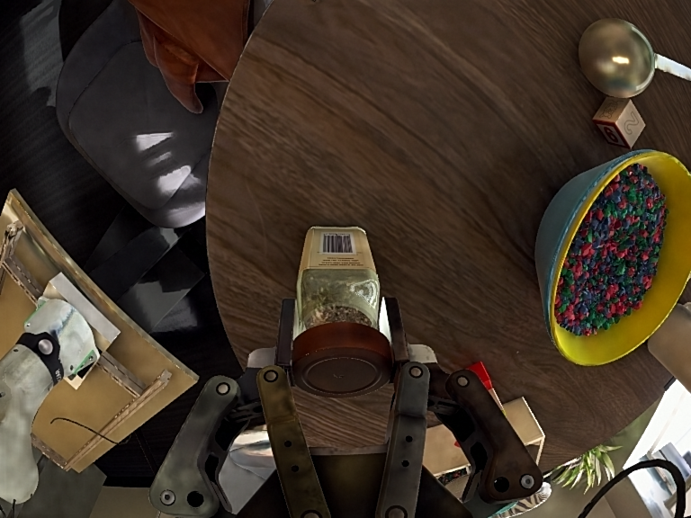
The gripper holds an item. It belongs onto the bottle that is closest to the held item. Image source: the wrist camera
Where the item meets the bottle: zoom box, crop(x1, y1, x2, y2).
crop(250, 290, 410, 450)
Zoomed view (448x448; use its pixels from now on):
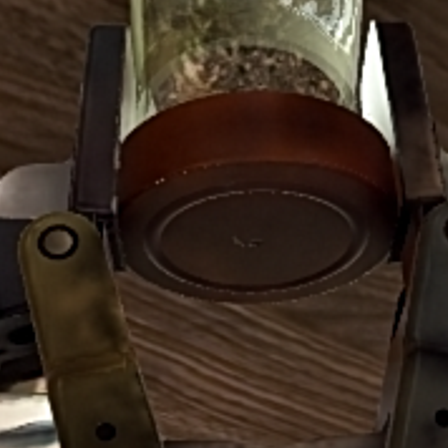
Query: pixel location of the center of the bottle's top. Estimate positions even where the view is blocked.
(247, 132)
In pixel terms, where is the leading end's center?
(253, 177)
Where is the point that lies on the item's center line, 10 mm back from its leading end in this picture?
(256, 230)
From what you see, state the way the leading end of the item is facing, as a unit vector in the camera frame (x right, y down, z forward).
[-0.05, -0.65, 0.76]
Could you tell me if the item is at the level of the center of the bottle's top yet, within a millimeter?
no
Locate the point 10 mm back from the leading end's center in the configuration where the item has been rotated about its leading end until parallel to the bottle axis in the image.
(255, 218)
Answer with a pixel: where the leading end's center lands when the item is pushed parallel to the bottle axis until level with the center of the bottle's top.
(251, 132)
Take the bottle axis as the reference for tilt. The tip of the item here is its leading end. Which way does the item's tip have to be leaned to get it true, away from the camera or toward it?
Away
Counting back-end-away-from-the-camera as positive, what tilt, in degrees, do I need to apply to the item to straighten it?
-17 degrees
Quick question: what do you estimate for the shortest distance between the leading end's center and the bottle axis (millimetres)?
0.6
